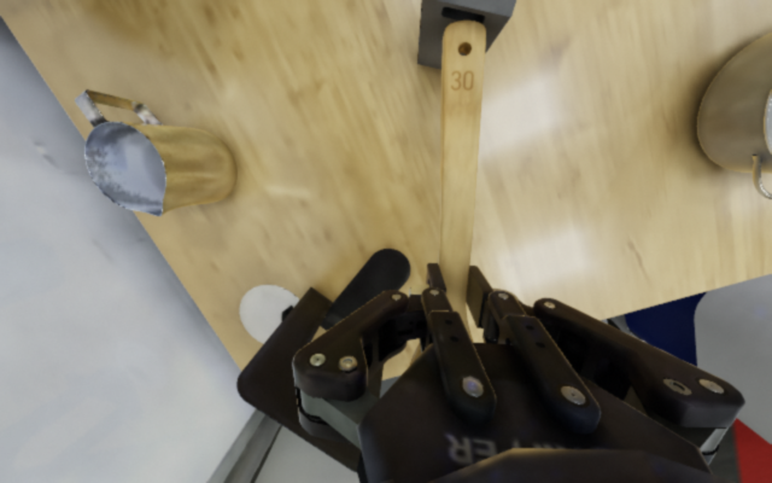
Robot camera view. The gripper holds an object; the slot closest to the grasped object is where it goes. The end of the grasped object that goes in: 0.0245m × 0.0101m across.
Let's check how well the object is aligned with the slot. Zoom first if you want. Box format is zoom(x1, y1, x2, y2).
zoom(360, 0, 580, 220)
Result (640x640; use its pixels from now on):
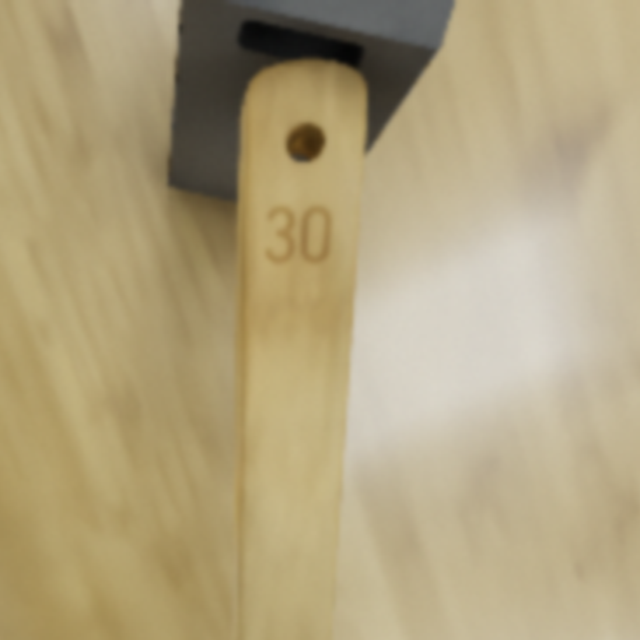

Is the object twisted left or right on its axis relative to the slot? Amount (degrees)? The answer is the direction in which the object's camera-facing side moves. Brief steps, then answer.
Across its leading end, its midline runs from [265, 71] to [342, 70]
Matched to the slot, that would run from [265, 71] to [342, 70]
So it's rolled about 0°
Final answer: 0°

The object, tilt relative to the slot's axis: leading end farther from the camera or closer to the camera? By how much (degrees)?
12° farther

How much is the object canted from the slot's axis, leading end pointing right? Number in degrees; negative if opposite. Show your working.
Leading end at [303, 70]
50 mm back along its center line: [291, 322]
If it were straight, that would be at [234, 332]
The difference has a component of 50.7 px right
At about 4.58 px/mm, that's 50.7 / 4.58 = 11.1 mm
Its tail end leans asin(11.1 / 50) = 13° that way, so its leading end points left
Final answer: -13

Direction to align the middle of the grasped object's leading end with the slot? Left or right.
left

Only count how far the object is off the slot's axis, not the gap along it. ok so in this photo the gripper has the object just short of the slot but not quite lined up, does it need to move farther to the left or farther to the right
farther to the left
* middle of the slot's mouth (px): [299, 47]
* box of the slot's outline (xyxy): [235, 17, 368, 74]
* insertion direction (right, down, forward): [0.22, -0.93, -0.30]
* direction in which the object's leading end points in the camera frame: [0.03, -1.00, -0.08]
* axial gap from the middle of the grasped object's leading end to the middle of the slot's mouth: 2.3 mm
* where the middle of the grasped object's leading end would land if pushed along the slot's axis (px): [307, 57]
